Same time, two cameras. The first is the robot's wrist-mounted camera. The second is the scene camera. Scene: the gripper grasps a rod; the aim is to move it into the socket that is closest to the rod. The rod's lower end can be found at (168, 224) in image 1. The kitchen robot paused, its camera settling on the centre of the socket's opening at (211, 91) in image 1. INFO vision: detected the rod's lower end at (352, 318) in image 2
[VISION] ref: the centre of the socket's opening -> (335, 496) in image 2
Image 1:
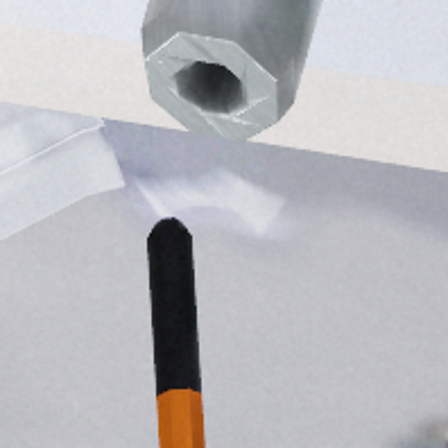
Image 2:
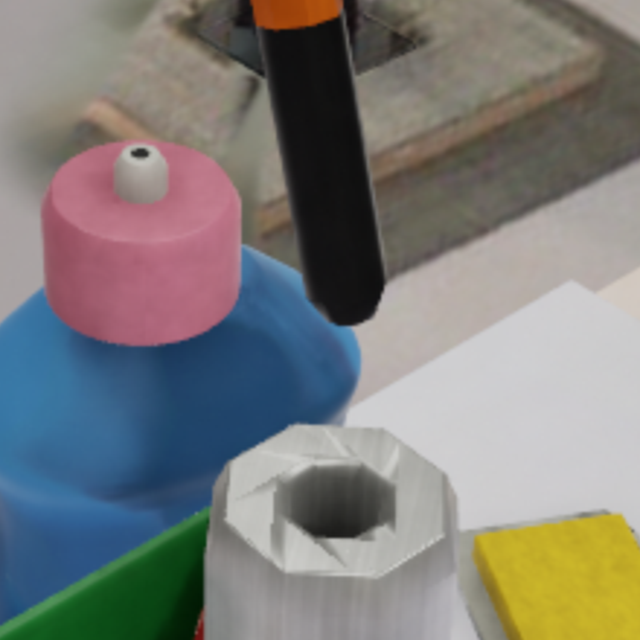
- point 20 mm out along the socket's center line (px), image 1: (177, 213)
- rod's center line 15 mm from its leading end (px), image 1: (174, 319)
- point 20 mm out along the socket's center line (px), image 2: (345, 331)
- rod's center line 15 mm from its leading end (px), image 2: (324, 159)
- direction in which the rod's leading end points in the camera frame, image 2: [0.15, 0.90, 0.41]
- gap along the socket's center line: 22 mm
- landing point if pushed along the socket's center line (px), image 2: (341, 501)
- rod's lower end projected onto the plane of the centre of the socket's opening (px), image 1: (206, 90)
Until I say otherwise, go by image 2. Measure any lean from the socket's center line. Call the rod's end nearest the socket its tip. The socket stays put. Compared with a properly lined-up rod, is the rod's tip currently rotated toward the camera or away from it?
The tip is rotated 15° toward the camera.
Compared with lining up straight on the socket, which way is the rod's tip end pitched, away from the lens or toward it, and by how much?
Toward the lens, 15°
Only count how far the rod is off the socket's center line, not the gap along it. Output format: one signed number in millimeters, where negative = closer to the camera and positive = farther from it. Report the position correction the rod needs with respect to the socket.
1
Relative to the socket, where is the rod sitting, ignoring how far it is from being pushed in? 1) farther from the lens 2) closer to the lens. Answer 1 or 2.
2
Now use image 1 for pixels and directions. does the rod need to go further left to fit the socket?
no
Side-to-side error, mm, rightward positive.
-1 mm
